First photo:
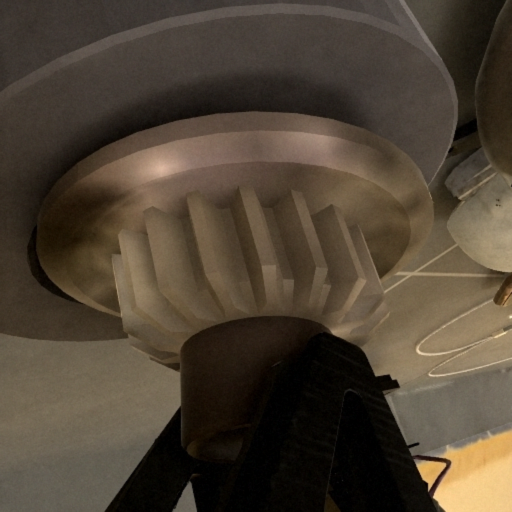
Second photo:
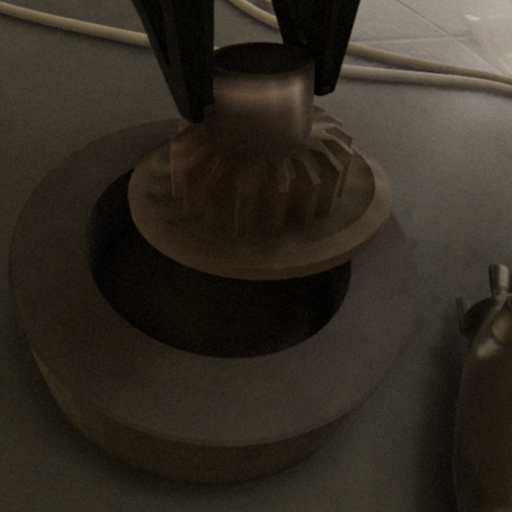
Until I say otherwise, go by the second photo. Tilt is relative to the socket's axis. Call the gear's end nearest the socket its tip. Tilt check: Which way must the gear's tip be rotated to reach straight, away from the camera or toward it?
The tip must be rotated 7° away from the camera.
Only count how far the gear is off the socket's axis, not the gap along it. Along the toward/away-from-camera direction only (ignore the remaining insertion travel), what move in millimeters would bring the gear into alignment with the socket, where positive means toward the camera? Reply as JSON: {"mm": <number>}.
{"mm": 12}
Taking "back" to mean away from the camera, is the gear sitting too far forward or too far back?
too far back
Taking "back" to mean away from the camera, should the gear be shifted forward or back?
forward
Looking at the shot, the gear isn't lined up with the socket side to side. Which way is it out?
Right
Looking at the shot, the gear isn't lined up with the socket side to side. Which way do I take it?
Left
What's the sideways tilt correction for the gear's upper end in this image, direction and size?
Right, 10°
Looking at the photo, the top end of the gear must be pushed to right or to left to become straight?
right
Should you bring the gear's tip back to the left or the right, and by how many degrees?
The left, 10°
